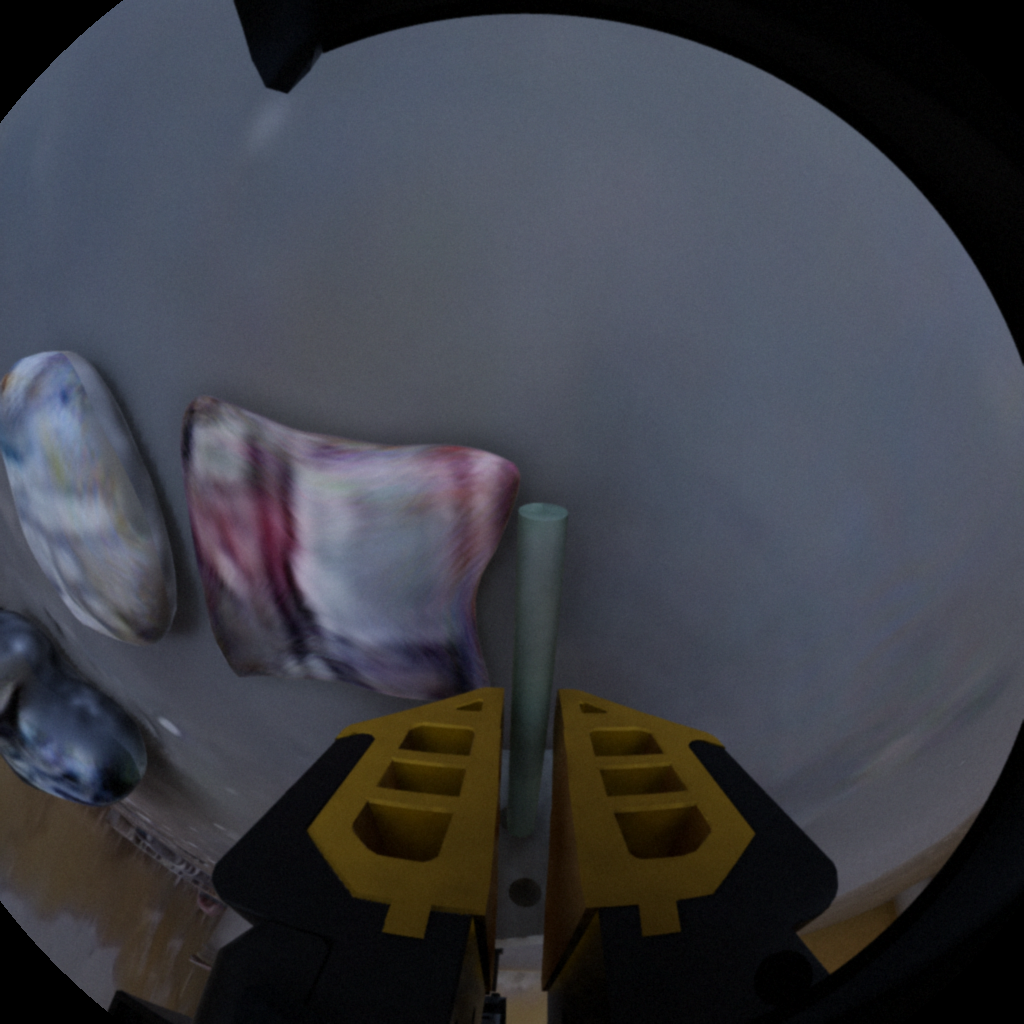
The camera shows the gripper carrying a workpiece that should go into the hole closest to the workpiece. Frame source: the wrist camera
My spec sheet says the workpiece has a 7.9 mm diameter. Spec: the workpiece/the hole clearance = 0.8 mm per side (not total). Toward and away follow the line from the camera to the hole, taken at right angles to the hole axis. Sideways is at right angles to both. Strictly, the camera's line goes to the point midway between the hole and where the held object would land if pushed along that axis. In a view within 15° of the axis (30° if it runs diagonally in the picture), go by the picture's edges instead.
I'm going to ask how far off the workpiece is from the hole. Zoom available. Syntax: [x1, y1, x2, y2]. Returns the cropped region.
[470, 760, 600, 890]
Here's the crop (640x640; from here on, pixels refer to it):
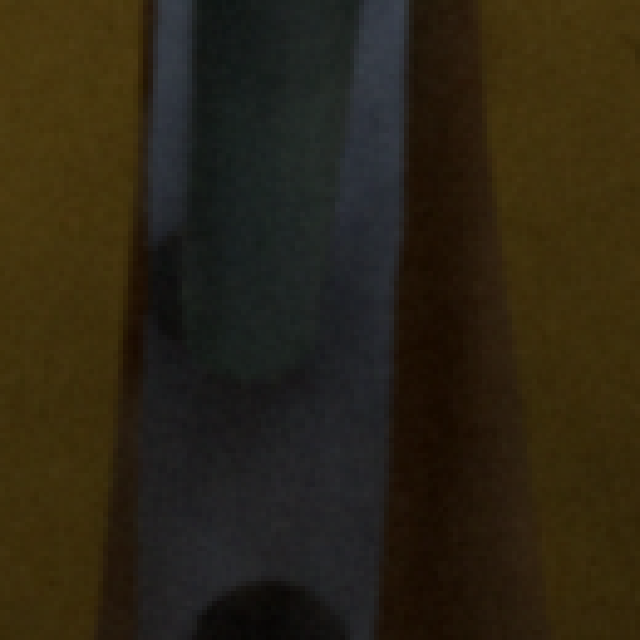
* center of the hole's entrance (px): [213, 289]
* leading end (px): [250, 323]
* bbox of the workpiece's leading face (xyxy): [181, 268, 319, 379]
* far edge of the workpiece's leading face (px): [284, 276]
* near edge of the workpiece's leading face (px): [214, 371]
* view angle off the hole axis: 26°
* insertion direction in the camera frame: [-0.24, 0.85, 0.46]

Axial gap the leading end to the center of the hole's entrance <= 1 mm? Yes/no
no
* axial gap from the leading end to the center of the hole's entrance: 9.6 mm
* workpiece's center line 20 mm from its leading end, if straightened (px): [348, 196]
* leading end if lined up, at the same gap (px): [251, 235]
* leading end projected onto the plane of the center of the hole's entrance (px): [210, 373]

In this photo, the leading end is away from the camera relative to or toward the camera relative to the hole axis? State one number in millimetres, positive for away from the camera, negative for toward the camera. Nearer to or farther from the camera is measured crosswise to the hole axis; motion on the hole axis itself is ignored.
-5.2
